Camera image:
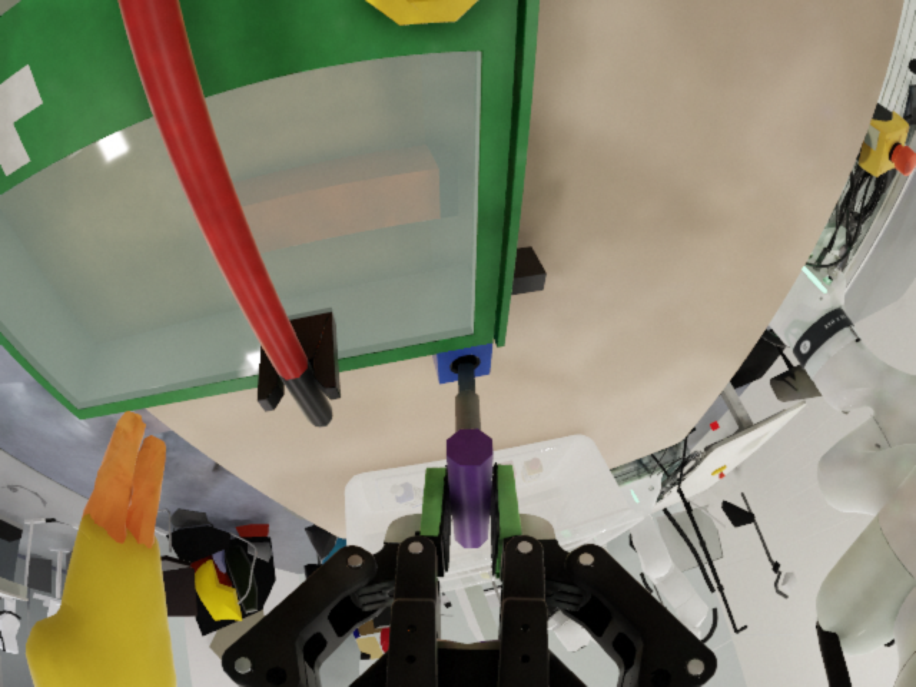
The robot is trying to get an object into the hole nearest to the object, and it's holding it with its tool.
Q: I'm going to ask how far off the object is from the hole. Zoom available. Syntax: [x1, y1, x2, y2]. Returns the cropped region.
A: [390, 310, 540, 460]
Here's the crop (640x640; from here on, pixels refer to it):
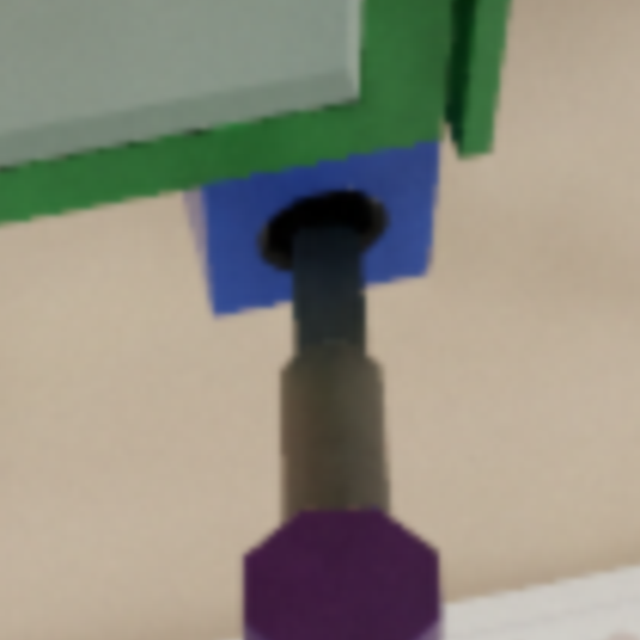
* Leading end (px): x=326, y=244
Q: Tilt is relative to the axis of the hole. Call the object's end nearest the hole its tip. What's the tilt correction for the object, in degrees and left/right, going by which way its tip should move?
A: 9.9° left
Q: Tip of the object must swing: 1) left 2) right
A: 1
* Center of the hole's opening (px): x=322, y=232
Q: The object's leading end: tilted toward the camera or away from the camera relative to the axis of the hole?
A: Away
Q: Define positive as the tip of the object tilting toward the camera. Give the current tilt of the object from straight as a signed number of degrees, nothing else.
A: -14.5
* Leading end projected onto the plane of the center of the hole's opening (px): x=322, y=231
